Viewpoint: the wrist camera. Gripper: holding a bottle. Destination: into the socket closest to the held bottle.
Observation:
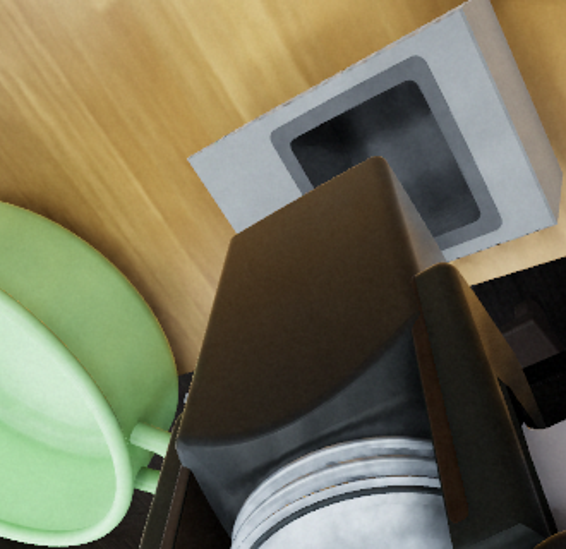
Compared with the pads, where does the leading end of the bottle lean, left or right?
left
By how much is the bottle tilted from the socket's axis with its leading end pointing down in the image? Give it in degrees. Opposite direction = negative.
-1.1
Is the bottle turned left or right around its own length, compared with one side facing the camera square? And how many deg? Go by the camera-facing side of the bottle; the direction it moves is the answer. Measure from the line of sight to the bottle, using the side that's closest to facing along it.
left, 26.1°
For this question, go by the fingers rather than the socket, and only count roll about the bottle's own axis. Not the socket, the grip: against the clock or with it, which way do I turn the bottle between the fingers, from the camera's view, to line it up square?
against
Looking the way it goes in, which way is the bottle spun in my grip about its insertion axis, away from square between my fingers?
Clockwise
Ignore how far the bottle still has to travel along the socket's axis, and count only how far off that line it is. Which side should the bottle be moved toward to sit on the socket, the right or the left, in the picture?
left
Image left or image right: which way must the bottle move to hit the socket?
Image left
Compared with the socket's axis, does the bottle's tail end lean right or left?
right
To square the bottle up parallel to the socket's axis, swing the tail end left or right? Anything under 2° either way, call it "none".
left
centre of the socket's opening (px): (384, 179)
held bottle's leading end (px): (348, 261)
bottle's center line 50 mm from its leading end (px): (369, 464)
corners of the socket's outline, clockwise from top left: (286, 141), (414, 75), (484, 218), (359, 265)
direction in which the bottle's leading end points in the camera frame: [-0.14, -0.52, 0.84]
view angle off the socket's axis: 27.3°
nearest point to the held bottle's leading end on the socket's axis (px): (321, 258)
